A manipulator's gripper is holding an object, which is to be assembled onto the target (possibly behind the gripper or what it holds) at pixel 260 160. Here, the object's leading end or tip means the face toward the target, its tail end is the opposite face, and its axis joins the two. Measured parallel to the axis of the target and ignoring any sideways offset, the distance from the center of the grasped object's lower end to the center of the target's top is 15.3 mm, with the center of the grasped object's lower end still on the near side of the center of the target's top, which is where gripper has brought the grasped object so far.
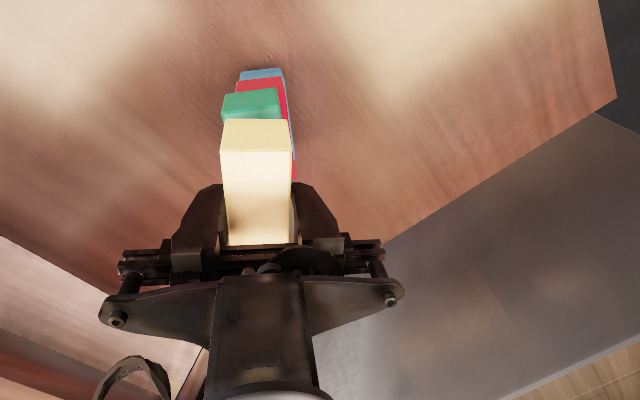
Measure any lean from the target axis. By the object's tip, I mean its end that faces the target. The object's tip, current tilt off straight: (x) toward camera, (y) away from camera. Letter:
x
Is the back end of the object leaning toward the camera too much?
No
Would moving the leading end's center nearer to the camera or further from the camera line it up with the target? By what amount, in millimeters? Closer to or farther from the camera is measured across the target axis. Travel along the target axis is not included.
further, 1 mm
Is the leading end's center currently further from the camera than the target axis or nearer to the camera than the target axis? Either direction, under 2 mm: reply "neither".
neither
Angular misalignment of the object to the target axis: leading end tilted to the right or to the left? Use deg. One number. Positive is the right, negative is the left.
0
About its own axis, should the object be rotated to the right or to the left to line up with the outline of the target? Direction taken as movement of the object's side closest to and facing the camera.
left
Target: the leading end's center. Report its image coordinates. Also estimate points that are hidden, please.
(258, 173)
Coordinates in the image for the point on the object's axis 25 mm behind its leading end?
(259, 204)
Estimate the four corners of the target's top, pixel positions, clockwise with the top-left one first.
(219, 112), (280, 103), (295, 200), (244, 208)
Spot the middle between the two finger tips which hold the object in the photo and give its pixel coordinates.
(258, 202)
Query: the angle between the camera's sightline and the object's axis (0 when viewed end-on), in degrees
34°
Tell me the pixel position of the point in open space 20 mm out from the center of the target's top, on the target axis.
(261, 179)
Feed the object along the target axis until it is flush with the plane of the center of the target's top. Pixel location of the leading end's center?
(257, 159)
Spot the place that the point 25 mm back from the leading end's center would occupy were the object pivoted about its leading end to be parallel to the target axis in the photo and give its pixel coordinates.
(258, 201)
